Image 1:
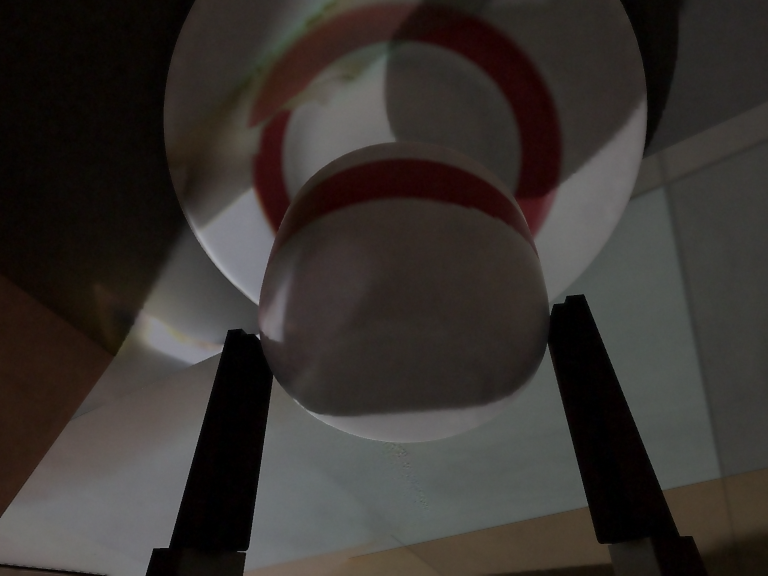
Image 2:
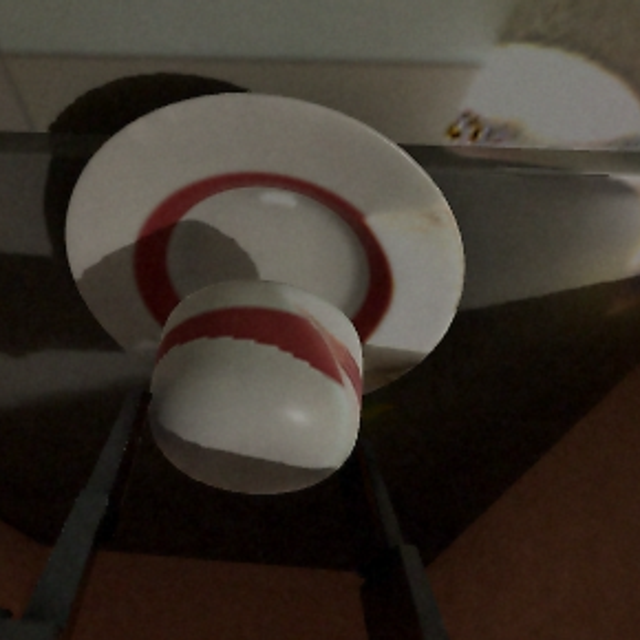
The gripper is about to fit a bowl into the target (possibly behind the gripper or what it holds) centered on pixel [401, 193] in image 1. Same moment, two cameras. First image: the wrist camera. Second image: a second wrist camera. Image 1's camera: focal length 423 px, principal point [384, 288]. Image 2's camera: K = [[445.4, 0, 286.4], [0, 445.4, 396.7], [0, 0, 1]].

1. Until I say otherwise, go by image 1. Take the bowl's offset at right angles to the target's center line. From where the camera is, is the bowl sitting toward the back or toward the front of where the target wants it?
back
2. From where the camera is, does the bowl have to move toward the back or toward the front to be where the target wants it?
front
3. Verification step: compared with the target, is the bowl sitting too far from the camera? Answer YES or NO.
YES
